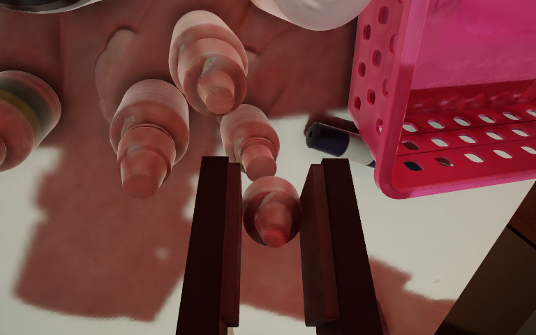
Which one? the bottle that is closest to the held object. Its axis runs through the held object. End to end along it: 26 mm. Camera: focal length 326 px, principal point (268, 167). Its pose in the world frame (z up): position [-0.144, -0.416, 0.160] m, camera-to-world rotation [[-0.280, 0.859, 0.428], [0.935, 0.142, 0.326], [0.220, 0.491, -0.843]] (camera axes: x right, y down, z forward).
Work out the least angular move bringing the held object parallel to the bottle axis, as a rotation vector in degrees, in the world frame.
[-15, 14, 0]

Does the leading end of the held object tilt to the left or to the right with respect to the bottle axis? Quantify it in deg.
right, 4°

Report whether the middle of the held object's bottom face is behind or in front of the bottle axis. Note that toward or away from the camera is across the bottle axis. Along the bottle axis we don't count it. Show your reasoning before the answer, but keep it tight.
Leading end at (270, 203), bottle at (261, 170)
Gap along the axis ≈ 28.5 mm
Pushed straight on, it lands at (254, 162)
Its miss has a component of 10.1 px toward the viewer
Scale that way ≈ 2.11 px/mm
Offset = 10.1 / 2.11 = 4.8 mm
So: in front

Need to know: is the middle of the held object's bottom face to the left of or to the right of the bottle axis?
left

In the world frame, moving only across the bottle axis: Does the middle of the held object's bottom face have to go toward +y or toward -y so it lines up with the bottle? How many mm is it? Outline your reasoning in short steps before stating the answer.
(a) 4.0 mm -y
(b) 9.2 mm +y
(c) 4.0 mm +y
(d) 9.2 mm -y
Move to the right ≈ 1.5 mm, along [-0.57, 0.82, 0.00]
Move away from the viewer ≈ 4.8 mm, along [0.82, 0.57, 0.00]
y: 1.5 × 0.82 + 4.8 × 0.57 = 4.0 mm
So: c

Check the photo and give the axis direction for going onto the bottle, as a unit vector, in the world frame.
[0.00, 0.00, -1.00]

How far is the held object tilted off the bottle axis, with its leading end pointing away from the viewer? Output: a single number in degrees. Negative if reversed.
20
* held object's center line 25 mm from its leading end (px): (275, 236)
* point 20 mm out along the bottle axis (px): (273, 197)
